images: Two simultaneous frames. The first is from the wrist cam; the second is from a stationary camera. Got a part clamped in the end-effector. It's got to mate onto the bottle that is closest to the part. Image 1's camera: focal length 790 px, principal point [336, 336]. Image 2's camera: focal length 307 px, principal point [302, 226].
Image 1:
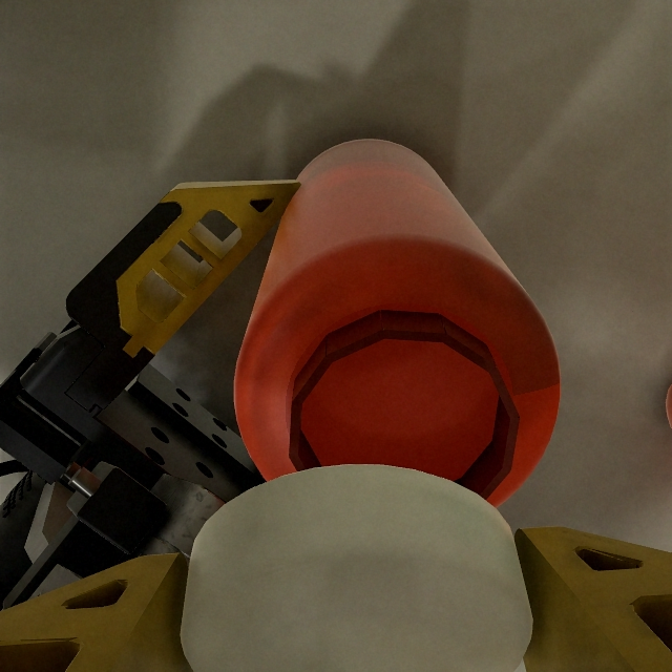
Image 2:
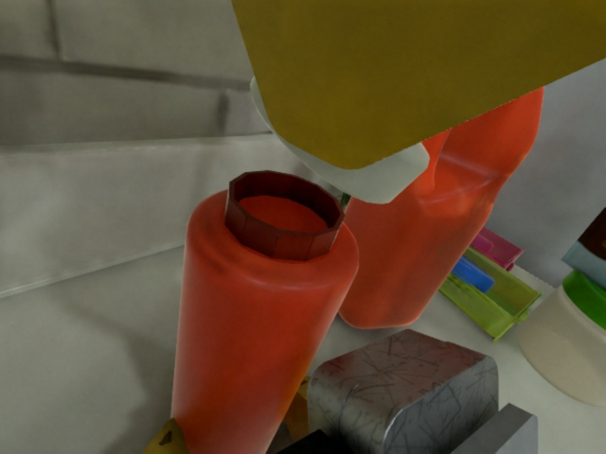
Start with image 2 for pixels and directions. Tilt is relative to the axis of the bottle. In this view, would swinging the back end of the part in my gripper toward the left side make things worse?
No

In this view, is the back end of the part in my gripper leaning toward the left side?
No

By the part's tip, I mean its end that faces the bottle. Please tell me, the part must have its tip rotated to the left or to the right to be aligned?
To the right.

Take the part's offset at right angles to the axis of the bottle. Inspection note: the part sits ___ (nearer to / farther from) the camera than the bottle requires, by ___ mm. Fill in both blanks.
Nearer to, 8.5 mm

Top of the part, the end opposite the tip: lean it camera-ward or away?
Away

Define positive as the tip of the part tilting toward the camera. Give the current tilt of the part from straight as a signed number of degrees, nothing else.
-1.6

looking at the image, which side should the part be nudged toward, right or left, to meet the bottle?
left
